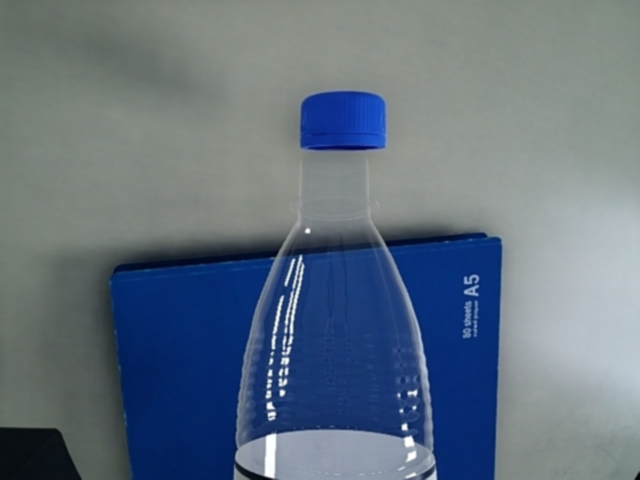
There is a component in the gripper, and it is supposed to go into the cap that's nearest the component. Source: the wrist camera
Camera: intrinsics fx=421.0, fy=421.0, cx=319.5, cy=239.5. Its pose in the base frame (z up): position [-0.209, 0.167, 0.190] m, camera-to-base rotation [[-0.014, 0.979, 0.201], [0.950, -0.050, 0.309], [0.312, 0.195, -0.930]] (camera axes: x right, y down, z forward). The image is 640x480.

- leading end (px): [334, 163]
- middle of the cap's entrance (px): [343, 147]
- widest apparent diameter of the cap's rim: 71 px
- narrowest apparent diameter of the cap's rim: 5 px
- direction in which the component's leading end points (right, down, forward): [0.01, -0.98, 0.22]
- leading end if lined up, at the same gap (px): [342, 163]
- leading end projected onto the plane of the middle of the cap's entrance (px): [334, 147]

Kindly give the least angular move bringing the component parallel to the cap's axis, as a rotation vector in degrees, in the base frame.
[0, 20, 7]

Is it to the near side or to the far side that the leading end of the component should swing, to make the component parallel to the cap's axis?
near side

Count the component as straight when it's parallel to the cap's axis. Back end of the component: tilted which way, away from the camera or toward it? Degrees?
Toward the camera, 21°

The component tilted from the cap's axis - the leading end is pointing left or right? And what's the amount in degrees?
0 deg

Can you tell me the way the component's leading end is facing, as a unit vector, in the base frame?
[-0.91, 0.12, -0.39]

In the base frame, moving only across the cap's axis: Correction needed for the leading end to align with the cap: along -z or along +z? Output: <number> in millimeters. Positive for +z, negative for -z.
0.9

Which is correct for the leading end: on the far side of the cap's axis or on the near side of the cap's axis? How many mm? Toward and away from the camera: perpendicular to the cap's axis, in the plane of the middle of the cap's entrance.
Can't tell exactly from this view: probably between 8.0 mm to the near side and 13.0 mm to the far side. I'd look again from closer, or from another side.

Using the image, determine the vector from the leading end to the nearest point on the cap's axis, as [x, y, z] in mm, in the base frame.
[-0.1, 3.2, 0.9]
